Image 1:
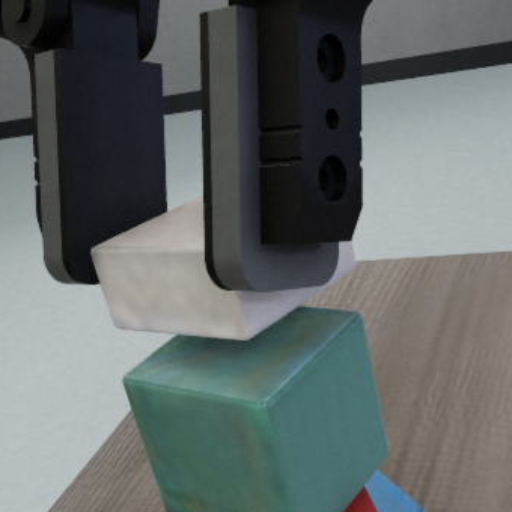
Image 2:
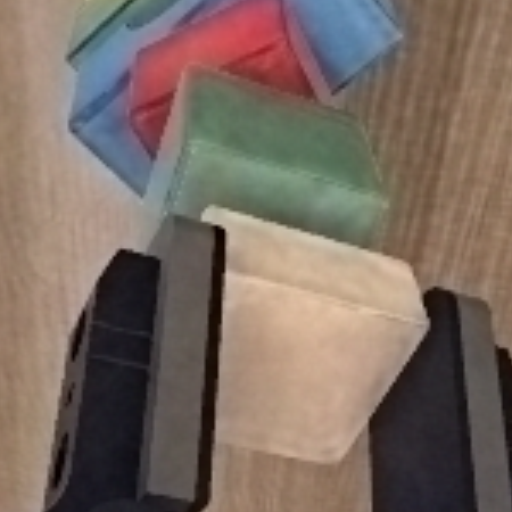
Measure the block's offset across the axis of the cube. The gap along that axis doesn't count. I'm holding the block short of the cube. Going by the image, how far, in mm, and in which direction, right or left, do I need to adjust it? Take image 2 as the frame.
0.9 mm, left
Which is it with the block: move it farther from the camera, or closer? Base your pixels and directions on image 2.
Move it closer to the camera, 5.6 mm.
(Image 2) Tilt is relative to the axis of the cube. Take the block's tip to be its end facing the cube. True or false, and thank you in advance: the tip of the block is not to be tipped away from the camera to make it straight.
False
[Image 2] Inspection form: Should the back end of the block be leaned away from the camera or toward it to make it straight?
The back end should be leaned 5° toward the camera.
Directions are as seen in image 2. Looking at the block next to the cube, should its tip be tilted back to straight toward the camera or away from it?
Its tip should be tilted back away from the camera.
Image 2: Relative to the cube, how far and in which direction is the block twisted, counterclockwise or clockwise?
It's twisted 3° clockwise.
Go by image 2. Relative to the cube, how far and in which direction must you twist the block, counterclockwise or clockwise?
Twist it 3° counterclockwise.
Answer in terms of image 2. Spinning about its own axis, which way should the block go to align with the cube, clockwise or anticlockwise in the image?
It should go anticlockwise.
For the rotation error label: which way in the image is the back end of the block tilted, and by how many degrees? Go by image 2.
Right, 2°
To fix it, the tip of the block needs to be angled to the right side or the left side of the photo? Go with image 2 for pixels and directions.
It needs to be angled to the right side.
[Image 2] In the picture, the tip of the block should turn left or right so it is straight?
right
